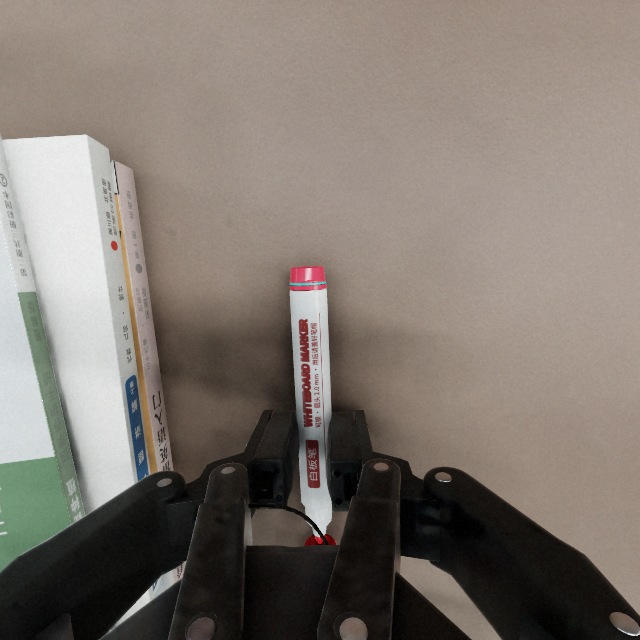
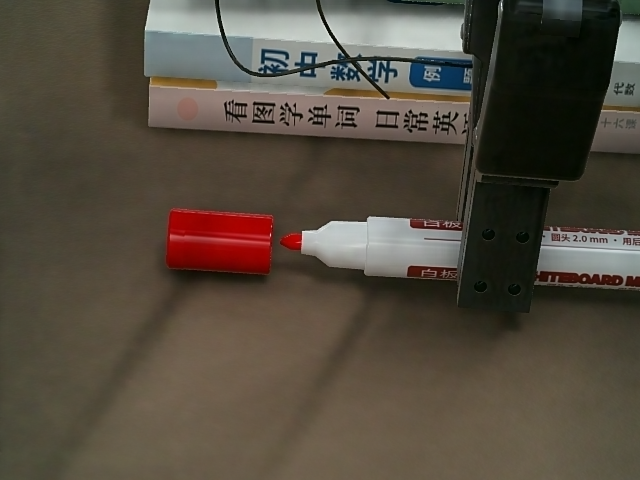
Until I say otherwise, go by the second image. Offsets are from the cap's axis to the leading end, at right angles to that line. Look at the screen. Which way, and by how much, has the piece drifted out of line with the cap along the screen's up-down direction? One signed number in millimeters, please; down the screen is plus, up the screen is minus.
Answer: -1.3 mm
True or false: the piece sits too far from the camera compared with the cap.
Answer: False
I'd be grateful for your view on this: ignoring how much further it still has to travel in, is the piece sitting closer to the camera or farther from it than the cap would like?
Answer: closer
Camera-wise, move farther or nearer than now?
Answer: Farther
